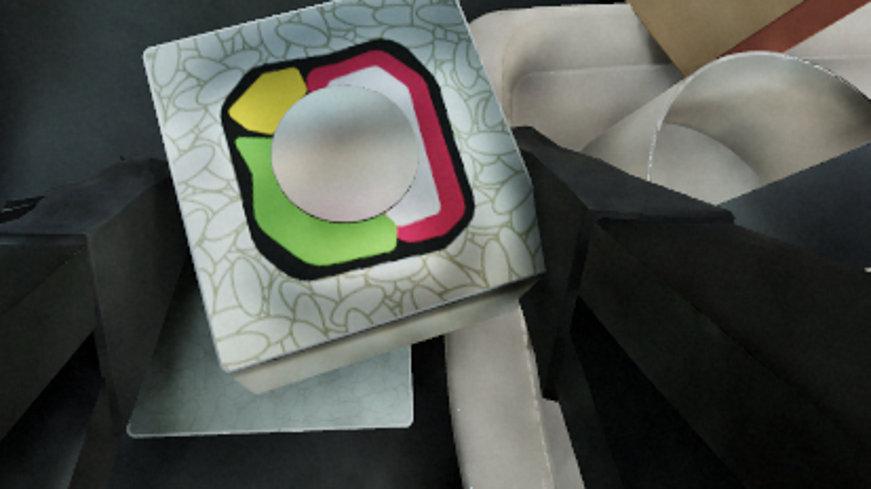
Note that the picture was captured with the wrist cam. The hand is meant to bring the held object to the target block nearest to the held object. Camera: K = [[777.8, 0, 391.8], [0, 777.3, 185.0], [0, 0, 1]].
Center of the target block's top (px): (278, 292)
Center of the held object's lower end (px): (347, 217)
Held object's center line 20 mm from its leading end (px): (345, 164)
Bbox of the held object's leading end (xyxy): [183, 65, 522, 397]
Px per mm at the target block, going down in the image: 7.2

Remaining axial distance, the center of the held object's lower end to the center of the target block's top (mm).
Hard to tell from nearly end-on: roughly 0 to 10 mm. A look from the side would settle it.
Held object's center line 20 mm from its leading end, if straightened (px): (387, 174)
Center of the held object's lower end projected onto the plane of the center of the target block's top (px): (337, 228)
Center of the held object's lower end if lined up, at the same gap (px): (285, 284)

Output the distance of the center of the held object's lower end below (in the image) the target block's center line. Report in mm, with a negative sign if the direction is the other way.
-10

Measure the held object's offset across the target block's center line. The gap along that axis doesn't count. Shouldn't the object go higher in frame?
No

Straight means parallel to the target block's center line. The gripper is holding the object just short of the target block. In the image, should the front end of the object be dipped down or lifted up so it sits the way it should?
up

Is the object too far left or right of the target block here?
right

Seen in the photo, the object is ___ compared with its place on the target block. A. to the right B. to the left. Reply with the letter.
A

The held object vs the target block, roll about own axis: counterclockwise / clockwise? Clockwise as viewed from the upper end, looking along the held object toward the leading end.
Counterclockwise

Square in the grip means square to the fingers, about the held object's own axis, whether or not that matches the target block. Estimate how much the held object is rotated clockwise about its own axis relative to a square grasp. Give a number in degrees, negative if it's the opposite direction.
-16

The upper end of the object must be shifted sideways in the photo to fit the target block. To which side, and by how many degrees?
Right, 13°

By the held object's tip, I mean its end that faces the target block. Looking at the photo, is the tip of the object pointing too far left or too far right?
It's pointing too far right.
